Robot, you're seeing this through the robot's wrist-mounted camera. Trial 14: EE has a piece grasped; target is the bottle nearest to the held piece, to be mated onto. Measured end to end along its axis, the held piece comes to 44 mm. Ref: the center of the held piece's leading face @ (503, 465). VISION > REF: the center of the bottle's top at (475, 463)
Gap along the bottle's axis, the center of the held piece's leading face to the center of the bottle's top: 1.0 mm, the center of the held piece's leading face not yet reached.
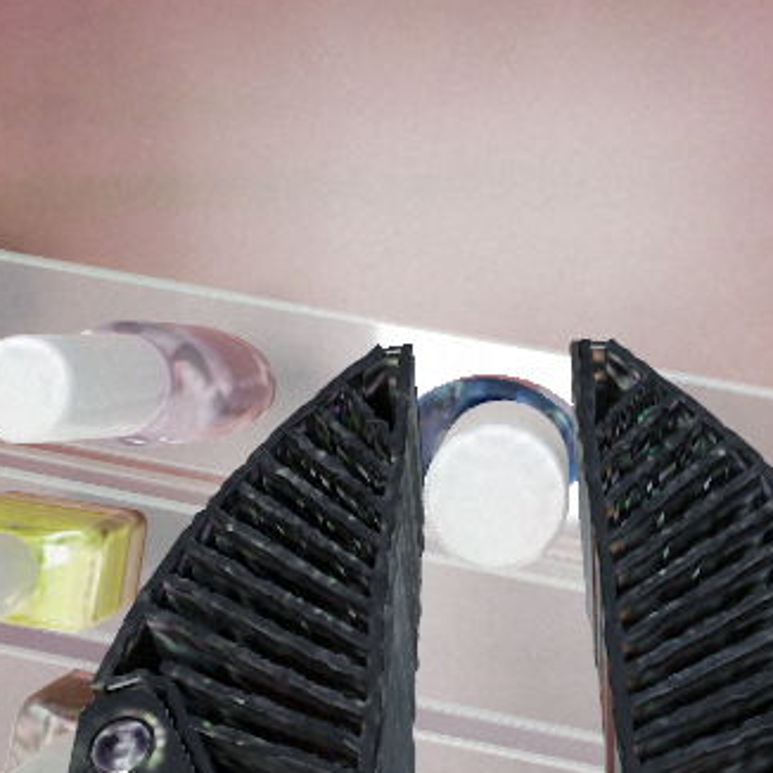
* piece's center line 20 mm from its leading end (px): (500, 477)
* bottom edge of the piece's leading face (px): (503, 530)
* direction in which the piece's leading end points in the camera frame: [0.04, 0.06, 1.00]
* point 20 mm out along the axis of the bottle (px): (464, 476)
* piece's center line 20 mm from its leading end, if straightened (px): (496, 478)
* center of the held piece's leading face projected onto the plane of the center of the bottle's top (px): (504, 464)
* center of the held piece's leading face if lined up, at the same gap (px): (475, 464)

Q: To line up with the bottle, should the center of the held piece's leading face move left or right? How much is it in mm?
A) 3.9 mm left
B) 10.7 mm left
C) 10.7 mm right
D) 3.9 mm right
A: A

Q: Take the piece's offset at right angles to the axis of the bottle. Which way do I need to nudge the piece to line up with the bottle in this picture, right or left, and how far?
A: Left, 3.9 mm

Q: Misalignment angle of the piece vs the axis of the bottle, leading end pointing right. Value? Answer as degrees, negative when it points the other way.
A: -2
